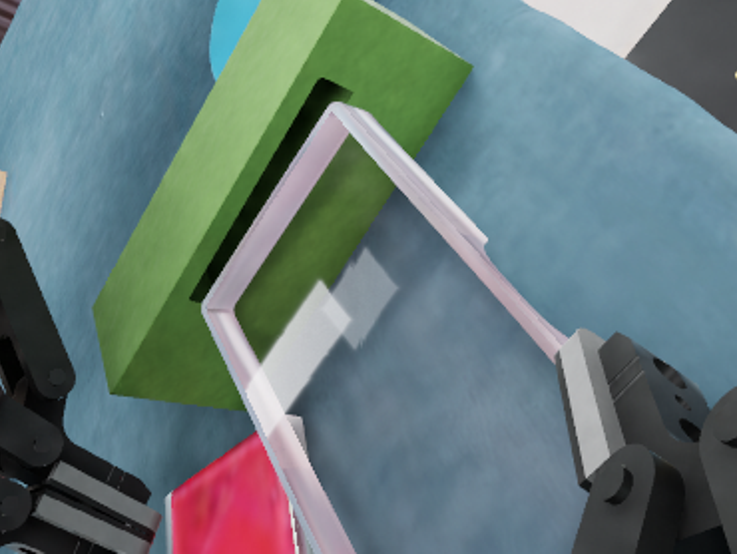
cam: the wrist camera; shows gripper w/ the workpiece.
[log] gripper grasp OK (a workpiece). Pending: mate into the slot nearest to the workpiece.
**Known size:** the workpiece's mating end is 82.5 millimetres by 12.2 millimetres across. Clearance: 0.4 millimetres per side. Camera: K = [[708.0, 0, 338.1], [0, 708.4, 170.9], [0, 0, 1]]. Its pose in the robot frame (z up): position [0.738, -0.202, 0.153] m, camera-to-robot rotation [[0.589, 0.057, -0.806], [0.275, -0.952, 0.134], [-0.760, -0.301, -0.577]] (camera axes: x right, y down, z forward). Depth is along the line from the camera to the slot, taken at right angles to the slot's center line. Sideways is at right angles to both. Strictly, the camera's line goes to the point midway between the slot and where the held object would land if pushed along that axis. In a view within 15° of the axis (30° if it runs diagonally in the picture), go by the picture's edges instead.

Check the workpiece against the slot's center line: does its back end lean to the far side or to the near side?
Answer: Far side
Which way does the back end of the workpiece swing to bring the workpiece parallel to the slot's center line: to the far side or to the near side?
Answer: Near side
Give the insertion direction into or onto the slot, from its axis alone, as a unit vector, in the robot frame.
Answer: [-0.89, 0.46, 0.00]
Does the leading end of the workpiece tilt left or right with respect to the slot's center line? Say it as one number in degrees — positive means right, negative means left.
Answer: -1
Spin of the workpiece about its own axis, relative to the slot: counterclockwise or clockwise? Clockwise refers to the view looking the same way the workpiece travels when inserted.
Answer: Counterclockwise
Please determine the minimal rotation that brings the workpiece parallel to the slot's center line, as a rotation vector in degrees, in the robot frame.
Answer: [-4, -8, 5]
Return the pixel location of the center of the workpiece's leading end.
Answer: (275, 210)
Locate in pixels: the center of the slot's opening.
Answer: (268, 199)
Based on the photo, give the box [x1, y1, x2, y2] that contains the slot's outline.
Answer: [187, 75, 353, 307]
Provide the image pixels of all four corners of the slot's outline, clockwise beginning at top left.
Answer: (320, 75), (353, 91), (222, 307), (187, 300)
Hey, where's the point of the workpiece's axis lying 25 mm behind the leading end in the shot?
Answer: (312, 266)
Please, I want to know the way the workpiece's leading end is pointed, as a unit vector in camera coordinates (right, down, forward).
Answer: [-0.47, -0.59, 0.66]
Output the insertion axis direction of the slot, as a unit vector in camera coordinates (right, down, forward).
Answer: [-0.40, -0.49, 0.78]
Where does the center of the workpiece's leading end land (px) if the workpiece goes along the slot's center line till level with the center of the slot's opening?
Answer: (270, 202)
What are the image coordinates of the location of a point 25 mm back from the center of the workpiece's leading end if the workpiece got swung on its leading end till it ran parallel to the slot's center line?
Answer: (305, 258)
